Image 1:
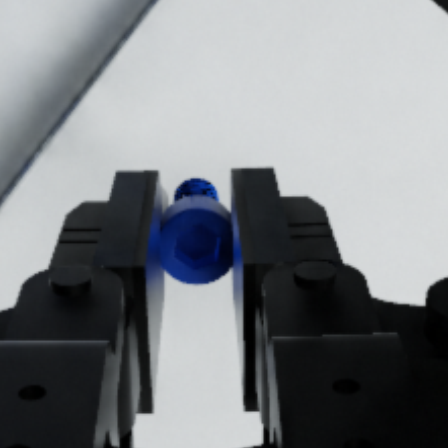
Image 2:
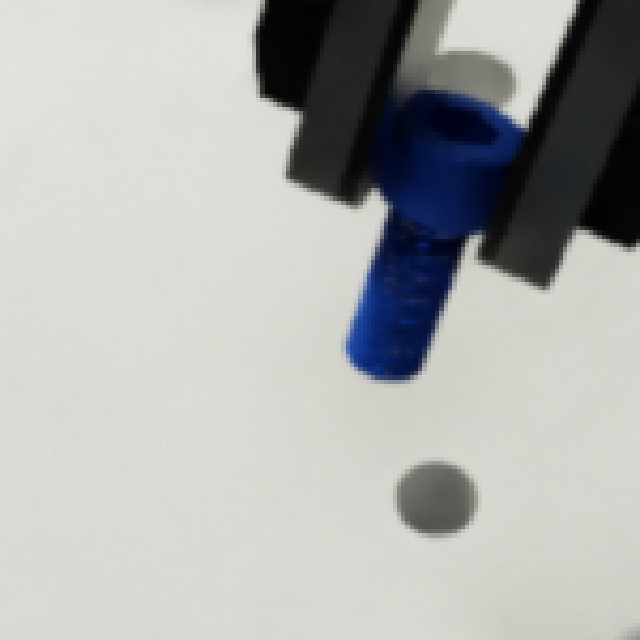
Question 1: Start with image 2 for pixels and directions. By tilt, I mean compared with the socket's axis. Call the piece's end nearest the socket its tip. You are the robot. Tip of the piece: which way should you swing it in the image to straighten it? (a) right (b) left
a

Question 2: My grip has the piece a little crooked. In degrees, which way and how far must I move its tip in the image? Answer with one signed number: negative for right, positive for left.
-18.4°

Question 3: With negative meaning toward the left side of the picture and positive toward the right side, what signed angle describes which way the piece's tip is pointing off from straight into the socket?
-18.4°

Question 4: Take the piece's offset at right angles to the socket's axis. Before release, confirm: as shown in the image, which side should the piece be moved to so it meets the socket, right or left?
Right

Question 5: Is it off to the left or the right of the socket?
left

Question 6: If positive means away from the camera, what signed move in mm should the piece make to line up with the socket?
-2 mm

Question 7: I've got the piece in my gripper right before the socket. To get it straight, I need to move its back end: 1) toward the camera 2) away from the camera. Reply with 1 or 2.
1

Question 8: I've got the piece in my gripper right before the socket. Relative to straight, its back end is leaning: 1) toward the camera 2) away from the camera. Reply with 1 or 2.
2
